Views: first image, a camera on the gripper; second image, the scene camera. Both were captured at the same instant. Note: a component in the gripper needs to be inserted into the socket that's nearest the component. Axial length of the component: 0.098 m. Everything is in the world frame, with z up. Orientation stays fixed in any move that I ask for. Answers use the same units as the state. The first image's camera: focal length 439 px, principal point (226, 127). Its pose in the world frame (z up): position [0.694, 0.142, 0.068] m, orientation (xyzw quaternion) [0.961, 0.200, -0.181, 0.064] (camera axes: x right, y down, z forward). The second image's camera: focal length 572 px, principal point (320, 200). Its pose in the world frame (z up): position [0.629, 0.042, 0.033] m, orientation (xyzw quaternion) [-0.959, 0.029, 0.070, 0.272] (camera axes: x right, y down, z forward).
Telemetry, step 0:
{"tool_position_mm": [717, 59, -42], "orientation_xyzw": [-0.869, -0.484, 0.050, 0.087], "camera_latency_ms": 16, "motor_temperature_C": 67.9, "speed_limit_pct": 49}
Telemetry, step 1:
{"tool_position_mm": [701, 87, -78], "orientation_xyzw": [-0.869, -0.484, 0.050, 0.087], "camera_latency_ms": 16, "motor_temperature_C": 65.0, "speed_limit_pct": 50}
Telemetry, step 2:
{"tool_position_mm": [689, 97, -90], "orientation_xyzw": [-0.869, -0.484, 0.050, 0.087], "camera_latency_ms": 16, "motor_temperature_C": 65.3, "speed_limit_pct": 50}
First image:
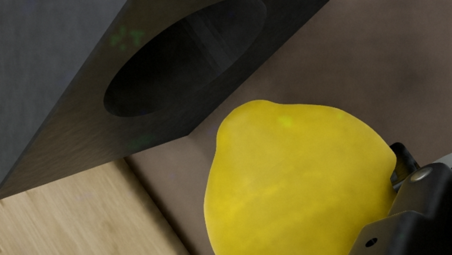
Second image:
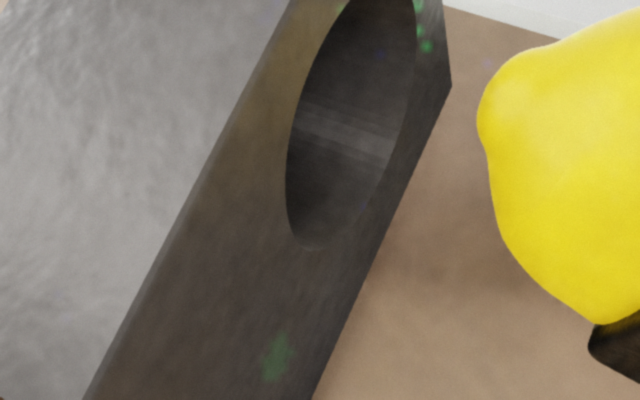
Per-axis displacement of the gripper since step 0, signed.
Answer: [-28, 38, -48]

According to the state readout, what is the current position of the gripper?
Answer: [689, 97, -90]

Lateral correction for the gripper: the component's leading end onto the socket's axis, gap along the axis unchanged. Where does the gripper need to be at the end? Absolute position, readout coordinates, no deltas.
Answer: [685, 89, -105]

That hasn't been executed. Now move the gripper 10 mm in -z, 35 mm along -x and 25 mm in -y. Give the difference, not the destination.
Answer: [-35, -25, -10]
